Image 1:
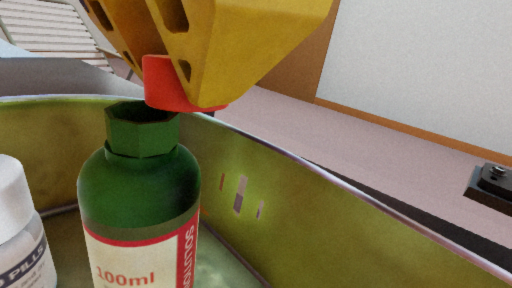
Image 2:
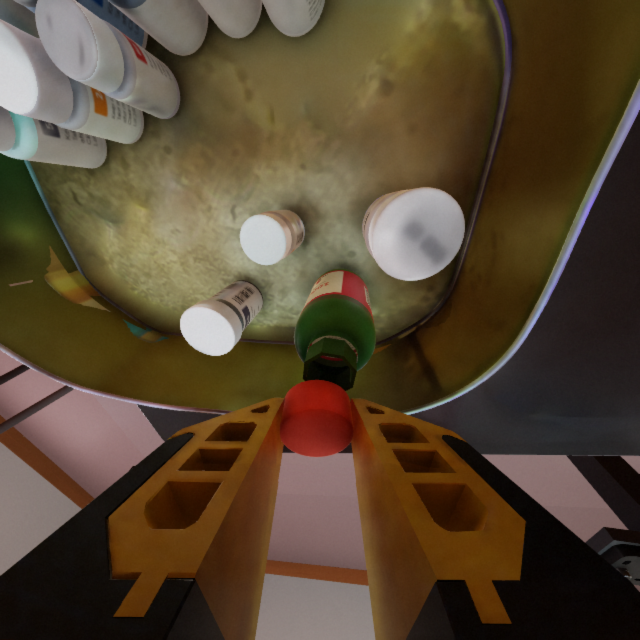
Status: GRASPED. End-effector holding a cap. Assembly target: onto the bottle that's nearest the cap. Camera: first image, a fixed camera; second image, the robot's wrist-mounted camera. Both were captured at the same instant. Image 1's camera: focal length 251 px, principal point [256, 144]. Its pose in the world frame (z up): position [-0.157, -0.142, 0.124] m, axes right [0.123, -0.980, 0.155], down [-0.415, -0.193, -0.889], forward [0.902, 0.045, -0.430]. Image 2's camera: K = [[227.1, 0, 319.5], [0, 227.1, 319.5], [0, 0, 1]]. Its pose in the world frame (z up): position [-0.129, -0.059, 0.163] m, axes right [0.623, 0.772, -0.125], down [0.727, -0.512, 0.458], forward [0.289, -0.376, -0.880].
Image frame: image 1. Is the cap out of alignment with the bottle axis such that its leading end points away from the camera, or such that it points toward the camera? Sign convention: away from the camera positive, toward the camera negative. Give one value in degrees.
-7
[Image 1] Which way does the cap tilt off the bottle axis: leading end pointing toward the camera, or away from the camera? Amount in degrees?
toward, 7 degrees
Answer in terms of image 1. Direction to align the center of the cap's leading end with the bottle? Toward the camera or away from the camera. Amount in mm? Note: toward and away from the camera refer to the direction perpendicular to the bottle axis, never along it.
toward, 2.1 mm
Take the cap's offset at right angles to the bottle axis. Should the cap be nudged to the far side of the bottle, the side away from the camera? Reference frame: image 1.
No
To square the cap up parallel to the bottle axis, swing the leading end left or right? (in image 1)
left
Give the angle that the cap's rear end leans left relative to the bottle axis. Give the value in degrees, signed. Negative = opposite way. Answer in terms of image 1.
2
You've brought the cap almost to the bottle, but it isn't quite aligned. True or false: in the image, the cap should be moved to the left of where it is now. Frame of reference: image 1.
True
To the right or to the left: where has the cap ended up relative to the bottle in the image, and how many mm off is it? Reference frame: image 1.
To the right, 14.0 mm
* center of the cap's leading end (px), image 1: [188, 103]
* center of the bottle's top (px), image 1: [143, 110]
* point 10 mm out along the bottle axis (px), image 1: [142, 79]
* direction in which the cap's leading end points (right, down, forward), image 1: [-0.08, 0.94, 0.34]
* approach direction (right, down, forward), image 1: [-0.16, 0.89, 0.43]
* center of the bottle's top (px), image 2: [328, 375]
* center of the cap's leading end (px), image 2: [316, 403]
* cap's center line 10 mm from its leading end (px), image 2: [316, 424]
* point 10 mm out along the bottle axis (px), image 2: [326, 394]
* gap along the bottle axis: 2.6 mm
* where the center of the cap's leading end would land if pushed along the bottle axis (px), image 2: [317, 398]
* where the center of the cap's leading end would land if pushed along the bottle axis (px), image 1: [188, 110]
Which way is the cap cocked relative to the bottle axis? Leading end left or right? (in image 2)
left
